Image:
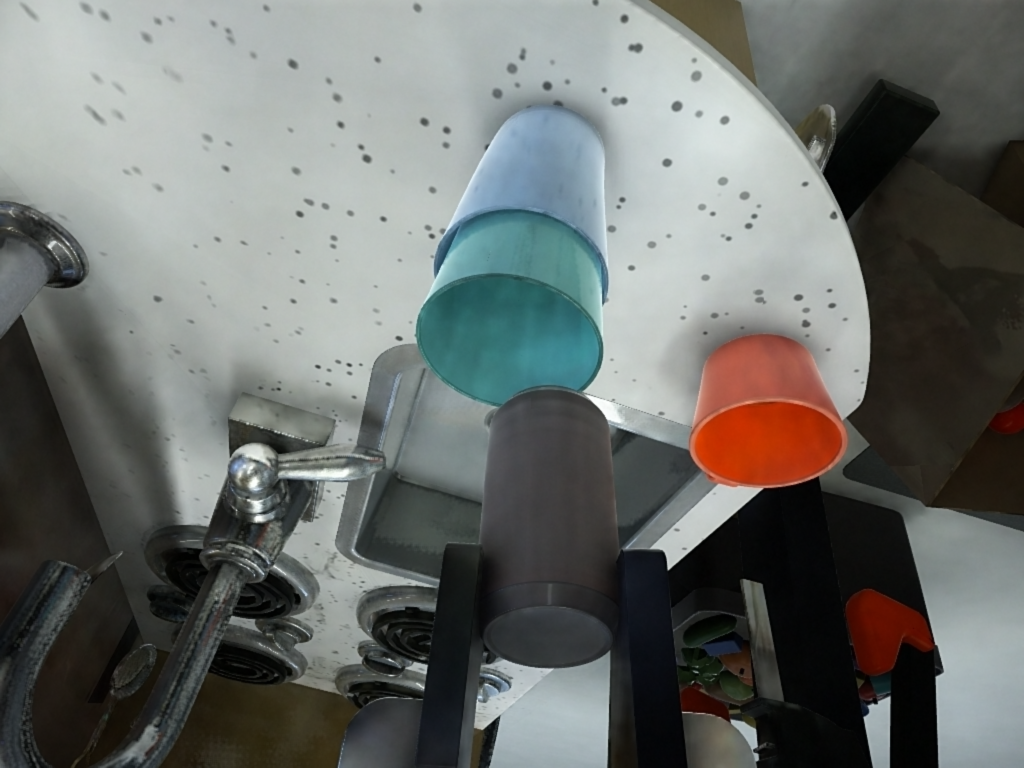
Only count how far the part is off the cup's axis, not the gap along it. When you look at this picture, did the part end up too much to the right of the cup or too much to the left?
right
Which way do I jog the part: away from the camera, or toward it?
toward
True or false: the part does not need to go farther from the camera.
True
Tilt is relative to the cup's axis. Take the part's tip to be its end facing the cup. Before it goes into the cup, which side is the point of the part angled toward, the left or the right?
It's angled toward the left.
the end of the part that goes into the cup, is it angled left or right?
left
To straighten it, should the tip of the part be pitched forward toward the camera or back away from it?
The tip should be pitched forward toward the camera.
